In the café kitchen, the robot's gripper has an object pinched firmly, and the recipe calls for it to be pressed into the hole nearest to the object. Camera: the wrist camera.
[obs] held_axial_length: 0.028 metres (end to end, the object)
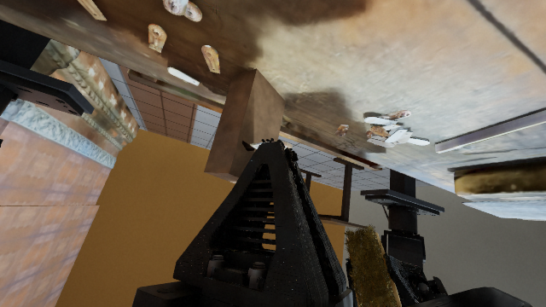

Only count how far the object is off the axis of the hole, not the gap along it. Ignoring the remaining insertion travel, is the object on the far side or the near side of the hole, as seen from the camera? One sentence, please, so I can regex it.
It is on the near side.
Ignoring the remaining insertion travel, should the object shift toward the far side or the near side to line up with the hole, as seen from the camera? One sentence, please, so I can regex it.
It should shift toward the far side.
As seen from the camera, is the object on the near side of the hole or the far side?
near
